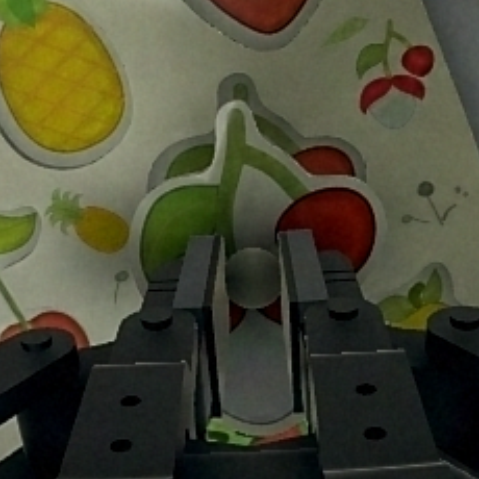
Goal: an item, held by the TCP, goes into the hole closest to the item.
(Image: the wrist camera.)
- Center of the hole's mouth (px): [249, 225]
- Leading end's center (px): [247, 276]
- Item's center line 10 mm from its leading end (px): [246, 290]
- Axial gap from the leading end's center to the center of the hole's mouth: 33 mm
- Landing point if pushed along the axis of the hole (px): [248, 228]
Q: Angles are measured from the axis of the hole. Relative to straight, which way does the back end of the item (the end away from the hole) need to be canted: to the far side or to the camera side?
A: Far side
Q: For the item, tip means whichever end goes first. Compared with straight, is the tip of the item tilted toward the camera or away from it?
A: The tip is tilted 6° away from the camera.
